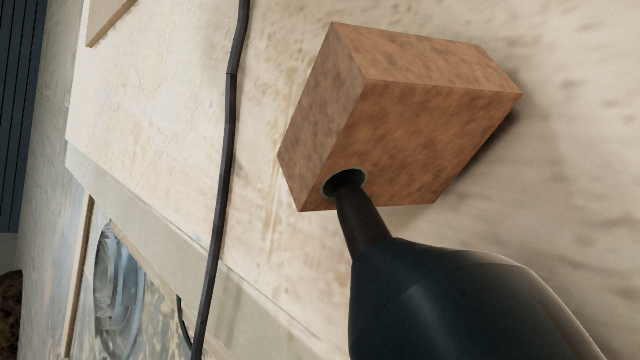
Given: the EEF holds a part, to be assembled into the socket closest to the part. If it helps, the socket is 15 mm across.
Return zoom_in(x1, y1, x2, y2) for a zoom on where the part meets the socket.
zoom_in(180, 130, 410, 360)
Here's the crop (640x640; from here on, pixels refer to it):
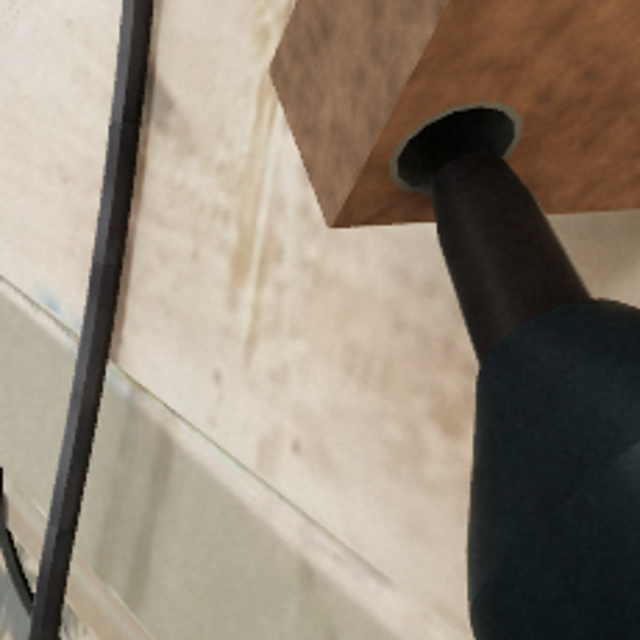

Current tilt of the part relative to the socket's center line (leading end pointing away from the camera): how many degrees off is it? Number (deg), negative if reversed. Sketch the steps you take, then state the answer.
Leading end at (469, 178)
30 mm back along its center line: (559, 384)
If it were straight, that would be at (569, 392)
The difference has a component of 10.1 px toward the camera
At about 3.49 px/mm, that's 10.1 / 3.49 = 2.9 mm
Its back end leans asin(2.9 / 30) = 6° that way, so its leading end points away from the camera
Answer: 6

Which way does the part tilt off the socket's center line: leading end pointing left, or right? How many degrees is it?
1° right

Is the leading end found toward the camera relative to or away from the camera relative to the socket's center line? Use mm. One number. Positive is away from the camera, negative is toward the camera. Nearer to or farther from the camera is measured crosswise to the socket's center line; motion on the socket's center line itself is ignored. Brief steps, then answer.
Leading end at (469, 178), socket at (456, 149)
Gap along the axis ≈ 0.5 mm
Pushed straight in, it lands at (467, 175)
Its miss has a component of 28.5 px away from the camera
Scale that way ≈ 4.45 px/mm
Offset = 28.5 / 4.45 = 6.4 mm
Answer: 6.4

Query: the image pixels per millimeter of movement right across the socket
8.5

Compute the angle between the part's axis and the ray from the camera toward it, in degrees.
53

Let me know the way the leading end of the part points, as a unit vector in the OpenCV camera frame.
[-0.28, -0.71, 0.64]
